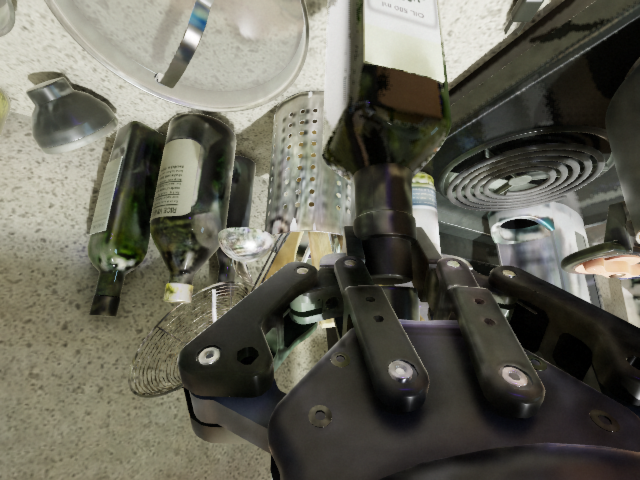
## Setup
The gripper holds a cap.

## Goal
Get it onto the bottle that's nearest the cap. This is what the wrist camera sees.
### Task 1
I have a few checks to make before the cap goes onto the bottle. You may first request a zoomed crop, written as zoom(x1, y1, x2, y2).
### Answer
zoom(340, 240, 440, 340)
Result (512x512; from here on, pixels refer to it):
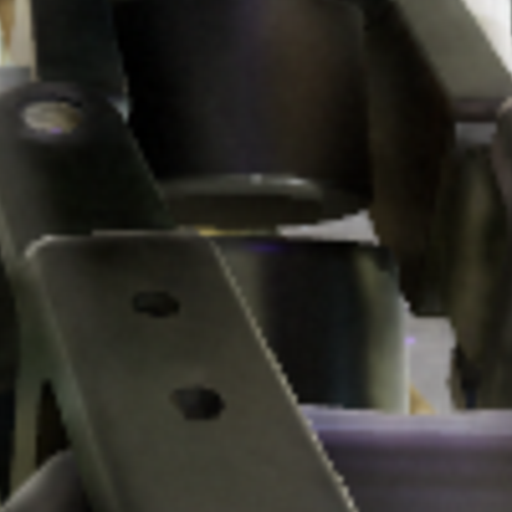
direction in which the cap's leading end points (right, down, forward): [0.02, -0.97, 0.23]
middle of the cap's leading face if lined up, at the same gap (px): [235, 240]
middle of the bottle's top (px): [234, 208]
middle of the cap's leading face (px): [233, 248]
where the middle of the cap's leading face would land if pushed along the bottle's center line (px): [232, 216]
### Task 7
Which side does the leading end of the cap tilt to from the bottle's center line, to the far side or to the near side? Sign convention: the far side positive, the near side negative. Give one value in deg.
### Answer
-4
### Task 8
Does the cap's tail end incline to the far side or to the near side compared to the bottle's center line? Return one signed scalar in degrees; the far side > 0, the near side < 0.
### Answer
4
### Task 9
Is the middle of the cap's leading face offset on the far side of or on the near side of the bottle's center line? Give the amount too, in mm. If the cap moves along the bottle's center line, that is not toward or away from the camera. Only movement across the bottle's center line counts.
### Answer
Unclear from this view: somewhere between 5.0 mm to the near side and 6.0 mm to the far side. A closer look or another angle would help.
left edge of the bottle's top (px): [97, 209]
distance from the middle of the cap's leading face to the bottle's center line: 4.5 mm
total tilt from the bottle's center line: 4°
